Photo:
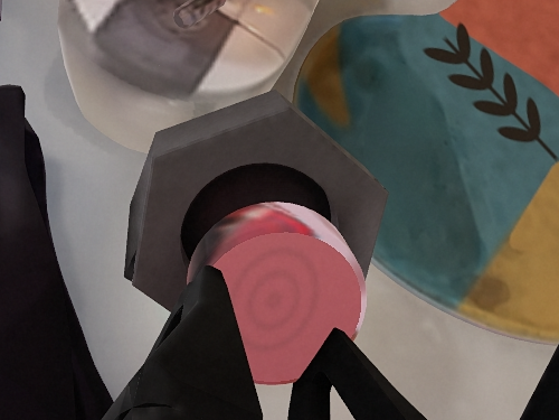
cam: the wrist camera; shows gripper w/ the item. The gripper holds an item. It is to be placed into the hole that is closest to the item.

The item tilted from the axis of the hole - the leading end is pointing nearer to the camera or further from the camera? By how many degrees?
0°
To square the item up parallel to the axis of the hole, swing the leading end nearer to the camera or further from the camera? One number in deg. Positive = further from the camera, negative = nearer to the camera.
0
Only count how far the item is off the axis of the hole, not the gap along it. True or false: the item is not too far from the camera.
False
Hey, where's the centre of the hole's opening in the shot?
(260, 239)
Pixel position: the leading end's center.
(269, 277)
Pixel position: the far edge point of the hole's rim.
(281, 307)
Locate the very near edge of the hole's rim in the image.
(238, 166)
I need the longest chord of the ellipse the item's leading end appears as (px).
164
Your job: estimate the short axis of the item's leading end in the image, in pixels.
147
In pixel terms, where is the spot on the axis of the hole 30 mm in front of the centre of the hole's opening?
(275, 287)
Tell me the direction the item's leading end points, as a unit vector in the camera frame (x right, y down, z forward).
[-0.10, -0.29, 0.95]
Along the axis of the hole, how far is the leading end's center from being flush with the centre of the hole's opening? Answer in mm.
12.3 mm
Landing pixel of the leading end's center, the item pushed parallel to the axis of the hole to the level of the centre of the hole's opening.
(264, 258)
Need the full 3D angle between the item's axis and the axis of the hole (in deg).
0
